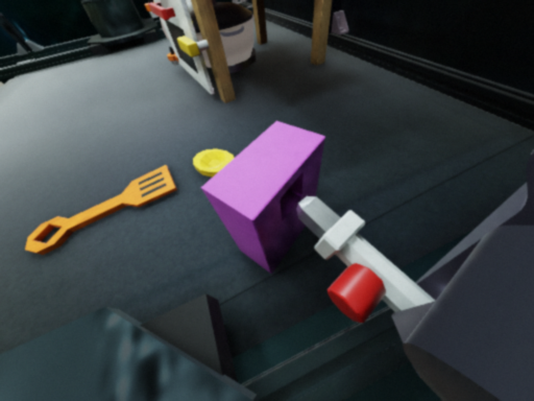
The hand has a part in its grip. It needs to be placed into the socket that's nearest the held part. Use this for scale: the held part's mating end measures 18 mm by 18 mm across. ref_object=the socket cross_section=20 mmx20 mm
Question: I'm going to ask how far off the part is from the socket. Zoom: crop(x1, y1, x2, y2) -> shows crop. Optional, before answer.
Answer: crop(230, 120, 470, 360)
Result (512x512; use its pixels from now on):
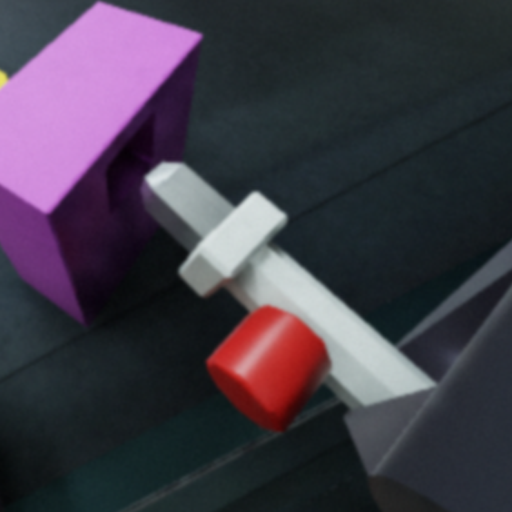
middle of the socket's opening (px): [131, 164]
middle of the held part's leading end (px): [151, 175]
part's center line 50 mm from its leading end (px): [355, 362]
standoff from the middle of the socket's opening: 6.2 mm
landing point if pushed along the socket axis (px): [127, 163]

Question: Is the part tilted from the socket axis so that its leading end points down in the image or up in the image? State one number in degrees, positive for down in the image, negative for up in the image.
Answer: -15
